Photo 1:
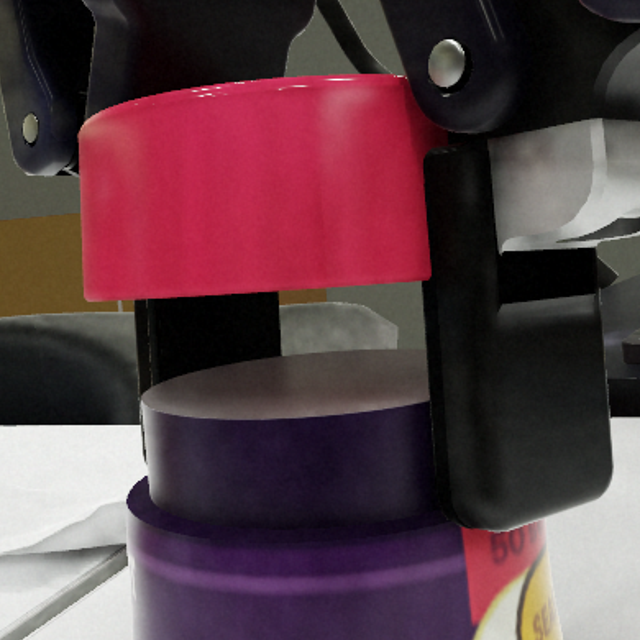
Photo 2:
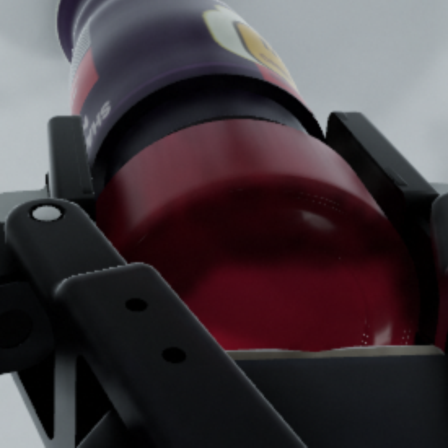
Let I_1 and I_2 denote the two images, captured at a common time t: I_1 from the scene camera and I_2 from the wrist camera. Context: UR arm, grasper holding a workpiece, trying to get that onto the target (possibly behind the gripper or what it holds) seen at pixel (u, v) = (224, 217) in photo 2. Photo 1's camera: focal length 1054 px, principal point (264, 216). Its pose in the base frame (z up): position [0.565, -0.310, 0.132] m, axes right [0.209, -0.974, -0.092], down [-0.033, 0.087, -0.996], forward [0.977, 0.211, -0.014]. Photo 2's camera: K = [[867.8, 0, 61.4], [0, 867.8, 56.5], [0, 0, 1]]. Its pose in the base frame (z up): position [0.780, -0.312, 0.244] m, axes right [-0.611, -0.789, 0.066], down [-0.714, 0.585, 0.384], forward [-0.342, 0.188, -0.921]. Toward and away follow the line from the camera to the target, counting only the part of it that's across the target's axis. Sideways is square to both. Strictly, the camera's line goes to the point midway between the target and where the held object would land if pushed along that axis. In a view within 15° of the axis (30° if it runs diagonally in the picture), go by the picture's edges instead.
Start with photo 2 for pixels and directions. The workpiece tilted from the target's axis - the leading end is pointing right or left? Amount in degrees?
1° right
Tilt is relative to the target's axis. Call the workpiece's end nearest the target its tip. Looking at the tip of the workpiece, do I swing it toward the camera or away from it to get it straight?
Toward
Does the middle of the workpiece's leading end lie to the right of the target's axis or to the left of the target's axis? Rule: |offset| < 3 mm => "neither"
neither
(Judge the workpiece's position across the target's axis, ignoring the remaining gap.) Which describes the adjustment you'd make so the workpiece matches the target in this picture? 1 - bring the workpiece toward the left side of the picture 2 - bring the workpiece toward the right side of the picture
2
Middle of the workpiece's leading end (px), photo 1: (300, 286)
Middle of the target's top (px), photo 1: (320, 378)
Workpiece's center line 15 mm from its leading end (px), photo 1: (291, 160)
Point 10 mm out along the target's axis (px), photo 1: (312, 293)
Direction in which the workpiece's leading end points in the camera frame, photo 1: [0.07, 1.00, -0.06]
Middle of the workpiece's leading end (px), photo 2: (228, 254)
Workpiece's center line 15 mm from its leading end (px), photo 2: (248, 306)
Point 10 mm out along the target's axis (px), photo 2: (238, 250)
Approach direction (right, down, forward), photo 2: [-0.07, -0.38, 0.92]
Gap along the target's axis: 10.9 mm
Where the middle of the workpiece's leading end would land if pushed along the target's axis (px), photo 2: (214, 218)
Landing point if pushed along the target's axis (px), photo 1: (308, 377)
